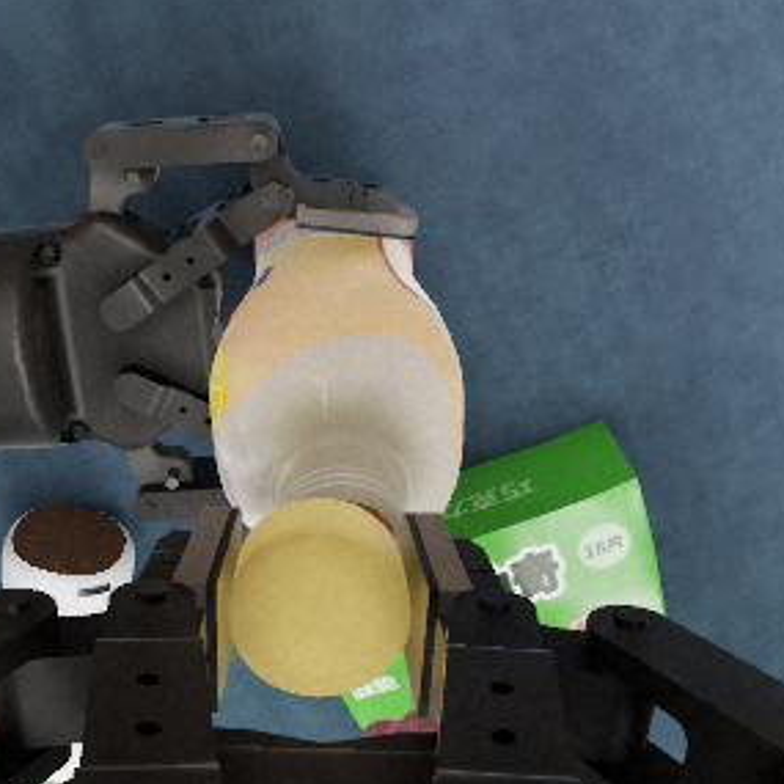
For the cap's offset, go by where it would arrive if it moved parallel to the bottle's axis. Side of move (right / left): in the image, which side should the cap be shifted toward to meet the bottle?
Right
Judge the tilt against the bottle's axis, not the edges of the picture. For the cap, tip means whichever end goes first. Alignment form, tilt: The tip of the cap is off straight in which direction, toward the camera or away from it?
The tip is off straight by 14° away from the camera.
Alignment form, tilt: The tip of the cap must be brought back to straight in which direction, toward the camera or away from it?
The tip must be brought back 14° toward the camera.
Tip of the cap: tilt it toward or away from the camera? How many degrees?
Toward, 14°
